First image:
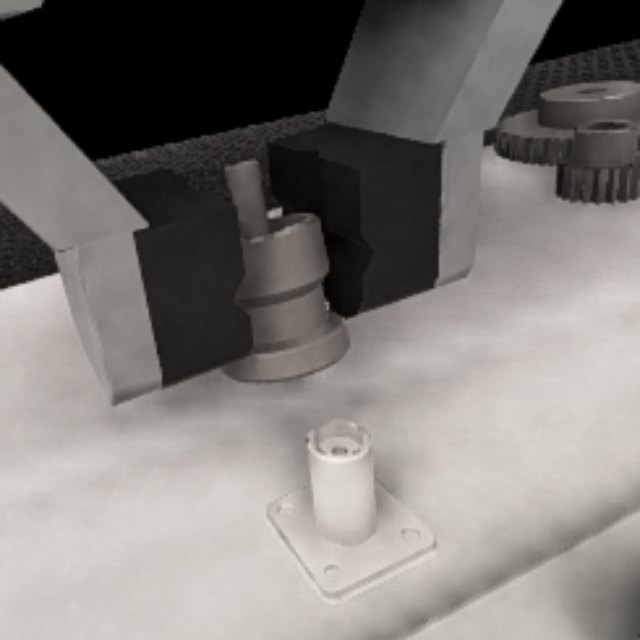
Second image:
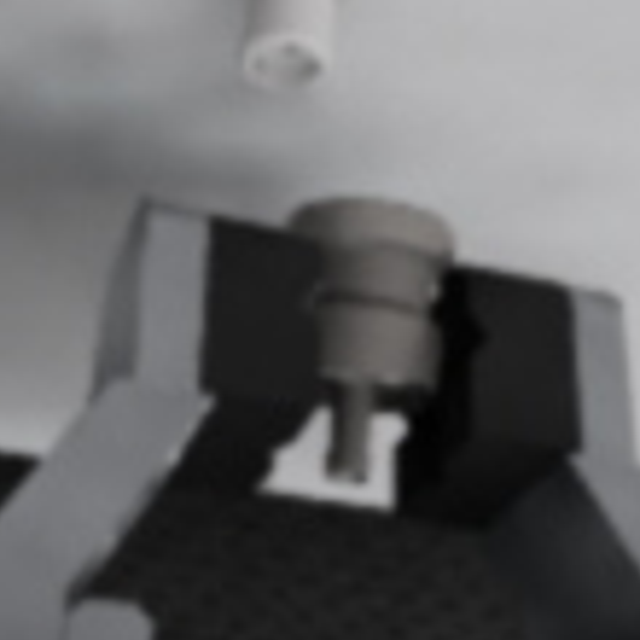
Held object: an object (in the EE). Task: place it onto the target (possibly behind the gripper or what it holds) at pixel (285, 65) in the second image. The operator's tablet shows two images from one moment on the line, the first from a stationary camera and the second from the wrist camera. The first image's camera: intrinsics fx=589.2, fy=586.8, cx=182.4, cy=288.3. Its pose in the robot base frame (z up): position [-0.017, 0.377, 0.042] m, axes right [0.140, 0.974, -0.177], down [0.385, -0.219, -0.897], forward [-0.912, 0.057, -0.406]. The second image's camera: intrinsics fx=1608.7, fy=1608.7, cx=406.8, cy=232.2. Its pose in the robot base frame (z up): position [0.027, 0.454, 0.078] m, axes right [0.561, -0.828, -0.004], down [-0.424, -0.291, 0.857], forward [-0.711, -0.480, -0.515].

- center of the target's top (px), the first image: [338, 438]
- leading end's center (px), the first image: [284, 357]
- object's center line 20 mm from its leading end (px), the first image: [244, 183]
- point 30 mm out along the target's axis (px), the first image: [319, 226]
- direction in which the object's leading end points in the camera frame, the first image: [0.24, 0.95, 0.20]
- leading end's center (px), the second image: [371, 226]
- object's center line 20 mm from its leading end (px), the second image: [348, 455]
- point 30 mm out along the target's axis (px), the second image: [269, 359]
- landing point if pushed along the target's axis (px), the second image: [374, 67]
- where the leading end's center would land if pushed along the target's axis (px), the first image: [298, 472]

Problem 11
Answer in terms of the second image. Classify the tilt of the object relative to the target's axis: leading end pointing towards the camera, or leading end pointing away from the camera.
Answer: towards

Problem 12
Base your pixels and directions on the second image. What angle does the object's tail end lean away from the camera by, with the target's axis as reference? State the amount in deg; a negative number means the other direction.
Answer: 12.0

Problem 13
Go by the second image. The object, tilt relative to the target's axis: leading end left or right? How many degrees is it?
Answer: right, 4.2°

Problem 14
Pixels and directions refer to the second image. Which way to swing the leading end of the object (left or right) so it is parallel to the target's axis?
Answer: left

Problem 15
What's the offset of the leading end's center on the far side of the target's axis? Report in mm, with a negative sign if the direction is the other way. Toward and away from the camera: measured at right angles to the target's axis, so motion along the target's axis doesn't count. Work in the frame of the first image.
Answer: -6

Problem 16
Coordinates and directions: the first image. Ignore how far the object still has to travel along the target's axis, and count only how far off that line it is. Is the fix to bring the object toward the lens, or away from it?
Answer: Away from the lens, 6 mm.

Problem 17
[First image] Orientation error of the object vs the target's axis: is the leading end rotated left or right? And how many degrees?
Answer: right, 5.7°
